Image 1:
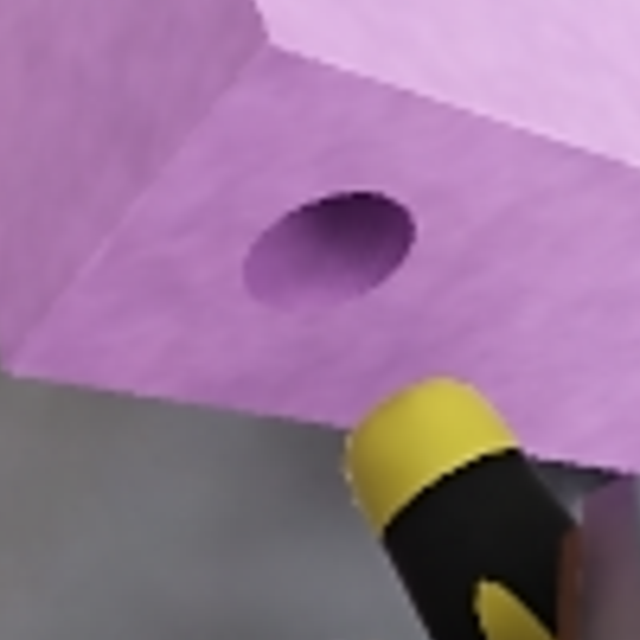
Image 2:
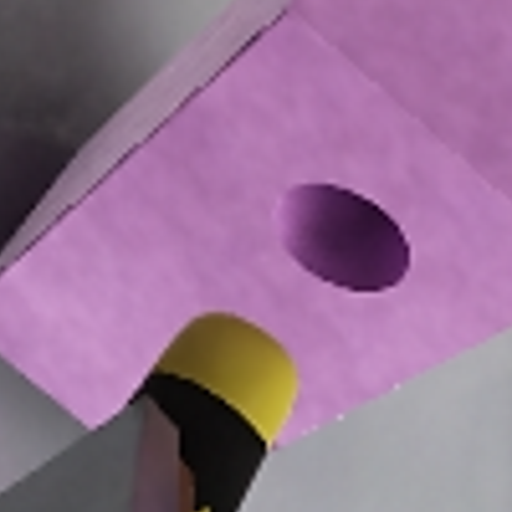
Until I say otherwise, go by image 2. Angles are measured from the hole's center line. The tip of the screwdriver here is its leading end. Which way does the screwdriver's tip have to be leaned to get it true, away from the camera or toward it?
Away
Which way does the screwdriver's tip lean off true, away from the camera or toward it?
Toward
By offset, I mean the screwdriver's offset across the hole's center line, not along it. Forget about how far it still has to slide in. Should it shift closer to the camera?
Yes
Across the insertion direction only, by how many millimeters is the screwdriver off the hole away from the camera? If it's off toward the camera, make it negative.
+2.2 mm
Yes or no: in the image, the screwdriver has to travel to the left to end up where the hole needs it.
No
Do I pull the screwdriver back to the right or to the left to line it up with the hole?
right
